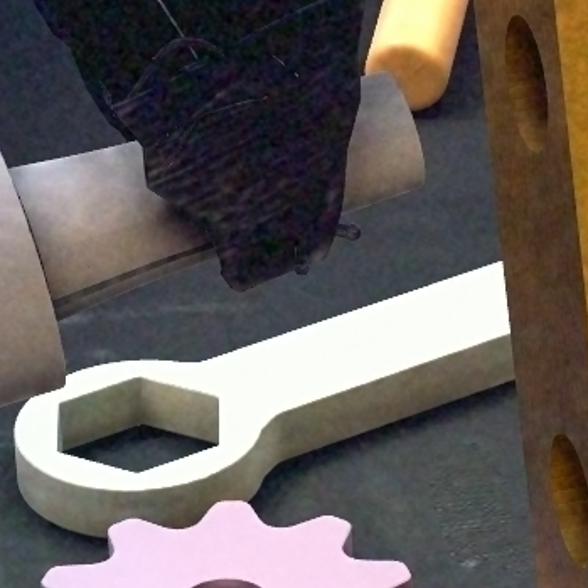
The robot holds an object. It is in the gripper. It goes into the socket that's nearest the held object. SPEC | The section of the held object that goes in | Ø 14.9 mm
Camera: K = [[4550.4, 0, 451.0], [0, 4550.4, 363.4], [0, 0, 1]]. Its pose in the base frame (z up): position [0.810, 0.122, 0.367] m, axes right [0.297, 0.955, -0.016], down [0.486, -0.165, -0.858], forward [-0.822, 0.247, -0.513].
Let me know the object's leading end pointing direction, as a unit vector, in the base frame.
[-0.02, 0.99, 0.15]

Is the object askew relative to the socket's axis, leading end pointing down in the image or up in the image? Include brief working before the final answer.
Leading end at (404, 128)
30 mm back along its center line: (153, 207)
If it were straight, that would be at (147, 169)
The difference has a component of 38.7 px down in the image
At about 8.96 px/mm, that's 38.7 / 8.96 = 4.3 mm
Its rear end leans asin(4.3 / 30) = 8° that way, so its leading end points up in the image
Answer: up

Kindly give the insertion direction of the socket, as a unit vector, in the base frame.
[0.00, 1.00, 0.00]

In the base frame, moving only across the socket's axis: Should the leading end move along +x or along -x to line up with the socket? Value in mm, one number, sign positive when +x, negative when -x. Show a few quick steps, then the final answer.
Move down in the image ≈ -2.8 mm, along [0.48, 0.00, -0.88]
Move farther from the camera ≈ 1.5 mm, along [-0.88, 0.00, -0.48]
x: -2.8 × 0.48 + 1.5 × -0.88 = -2.7 mm
Answer: -2.7

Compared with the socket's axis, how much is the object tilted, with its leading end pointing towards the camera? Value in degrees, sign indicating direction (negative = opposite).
3

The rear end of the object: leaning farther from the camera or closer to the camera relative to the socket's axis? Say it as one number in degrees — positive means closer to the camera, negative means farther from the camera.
-3

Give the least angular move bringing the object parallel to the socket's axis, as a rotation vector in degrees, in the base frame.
[-9, 0, -1]

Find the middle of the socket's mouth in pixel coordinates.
(526, 83)

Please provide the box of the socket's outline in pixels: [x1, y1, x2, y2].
[505, 15, 548, 151]

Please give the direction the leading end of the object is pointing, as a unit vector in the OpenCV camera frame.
[0.93, -0.30, 0.19]

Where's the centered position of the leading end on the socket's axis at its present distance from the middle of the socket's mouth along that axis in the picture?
(397, 104)

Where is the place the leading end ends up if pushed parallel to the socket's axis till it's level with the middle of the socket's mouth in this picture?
(533, 107)
